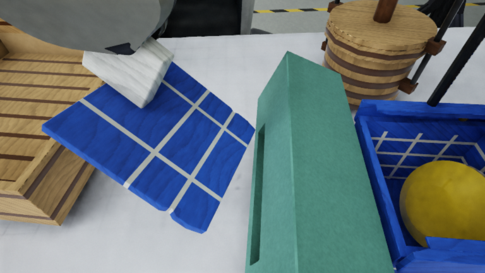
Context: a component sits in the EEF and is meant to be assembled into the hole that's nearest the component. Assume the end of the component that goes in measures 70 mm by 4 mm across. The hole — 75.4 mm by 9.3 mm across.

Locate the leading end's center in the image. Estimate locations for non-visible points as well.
[233, 172]
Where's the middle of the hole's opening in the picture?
[258, 182]
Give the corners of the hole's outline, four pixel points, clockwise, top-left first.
[265, 122], [259, 260], [249, 266], [258, 132]
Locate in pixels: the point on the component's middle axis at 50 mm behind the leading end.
[145, 106]
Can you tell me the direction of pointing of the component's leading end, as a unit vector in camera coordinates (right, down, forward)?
[0.78, 0.61, 0.16]
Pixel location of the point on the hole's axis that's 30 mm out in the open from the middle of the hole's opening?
[200, 164]
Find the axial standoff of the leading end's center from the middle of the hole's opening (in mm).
13.9 mm
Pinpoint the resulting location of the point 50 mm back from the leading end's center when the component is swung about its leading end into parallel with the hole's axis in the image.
[126, 139]
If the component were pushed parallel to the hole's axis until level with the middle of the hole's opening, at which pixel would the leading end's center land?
[260, 180]
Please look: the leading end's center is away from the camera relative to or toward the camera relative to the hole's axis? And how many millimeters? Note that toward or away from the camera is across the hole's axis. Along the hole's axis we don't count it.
Toward, 1.7 mm
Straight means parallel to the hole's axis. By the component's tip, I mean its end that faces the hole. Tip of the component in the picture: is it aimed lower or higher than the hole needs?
lower
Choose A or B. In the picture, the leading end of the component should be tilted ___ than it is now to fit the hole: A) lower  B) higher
B
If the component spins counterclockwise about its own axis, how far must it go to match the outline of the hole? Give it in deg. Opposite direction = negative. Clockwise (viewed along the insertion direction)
-1
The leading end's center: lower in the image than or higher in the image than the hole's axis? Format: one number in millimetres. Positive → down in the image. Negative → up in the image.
-1.0
